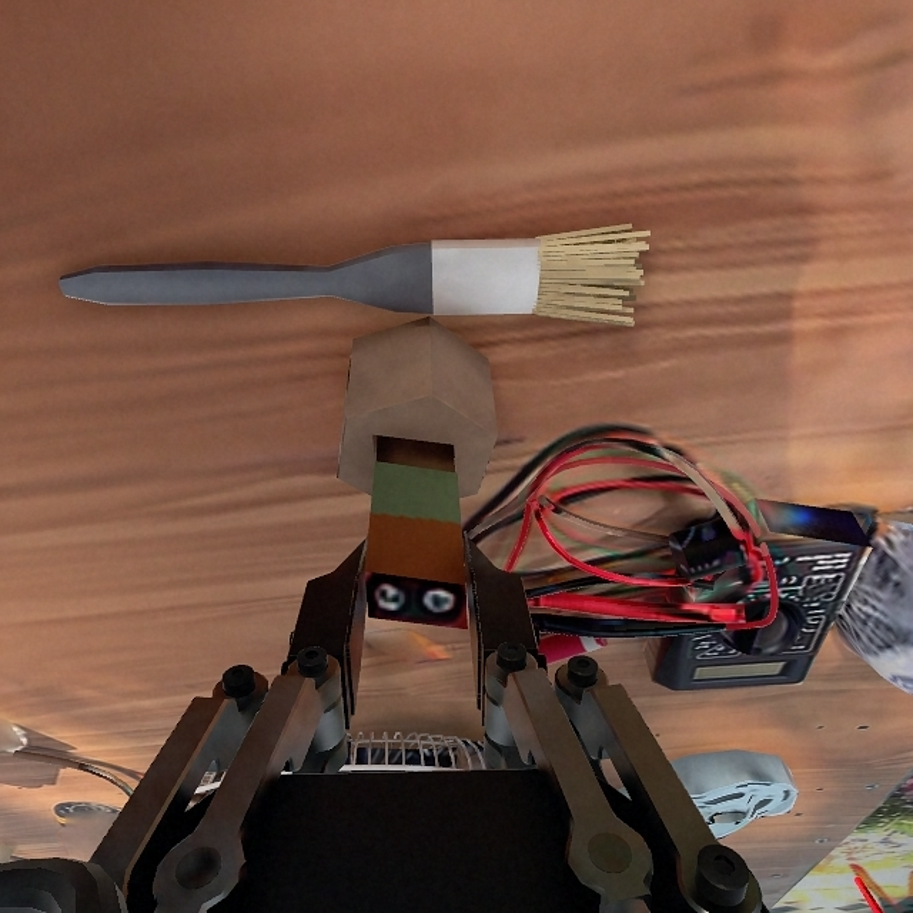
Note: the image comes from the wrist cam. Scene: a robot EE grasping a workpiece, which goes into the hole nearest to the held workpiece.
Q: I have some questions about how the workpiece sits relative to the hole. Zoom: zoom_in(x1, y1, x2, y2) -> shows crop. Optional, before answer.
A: zoom_in(230, 360, 600, 730)
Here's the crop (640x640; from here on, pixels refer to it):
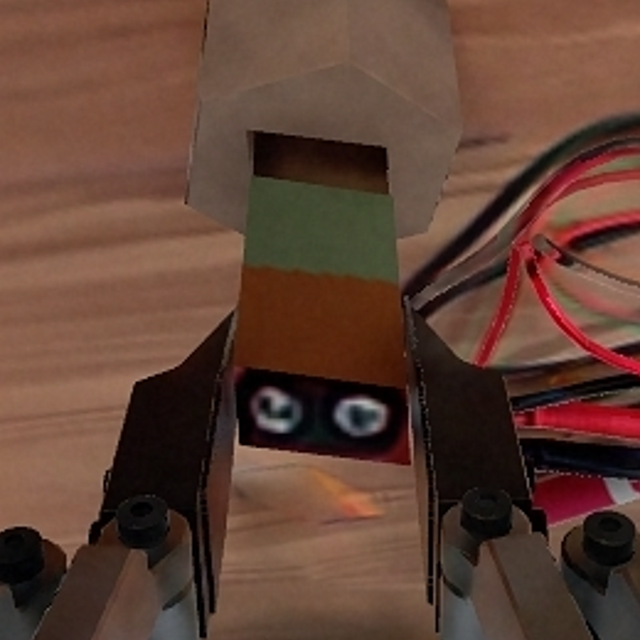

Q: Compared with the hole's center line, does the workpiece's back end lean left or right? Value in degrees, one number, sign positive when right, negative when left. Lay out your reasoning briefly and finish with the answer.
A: Leading end at (325, 222)
30 mm back along its center line: (325, 335)
If it were straight, that would be at (327, 359)
The difference has a component of 2.0 px left
At about 6.21 px/mm, that's 2.0 / 6.21 = 0.3 mm
Its back end leans asin(0.3 / 30) = 1° that way, so its leading end points right
Answer: -1

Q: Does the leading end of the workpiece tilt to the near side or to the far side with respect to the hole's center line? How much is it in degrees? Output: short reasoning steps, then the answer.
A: Leading end at (325, 222)
30 mm back along its center line: (325, 335)
If it were straight, that would be at (327, 359)
The difference has a component of 20.6 px to the near side
At about 3.7 px/mm, that's 20.6 / 3.7 = 5.6 mm
Its back end leans asin(5.6 / 30) = 11° that way, so its leading end points to the far side
Answer: far side, 11°
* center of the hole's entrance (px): (321, 171)
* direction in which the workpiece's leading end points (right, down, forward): [-0.04, -0.57, 0.82]
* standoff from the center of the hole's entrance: 12.8 mm
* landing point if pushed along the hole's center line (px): (325, 171)
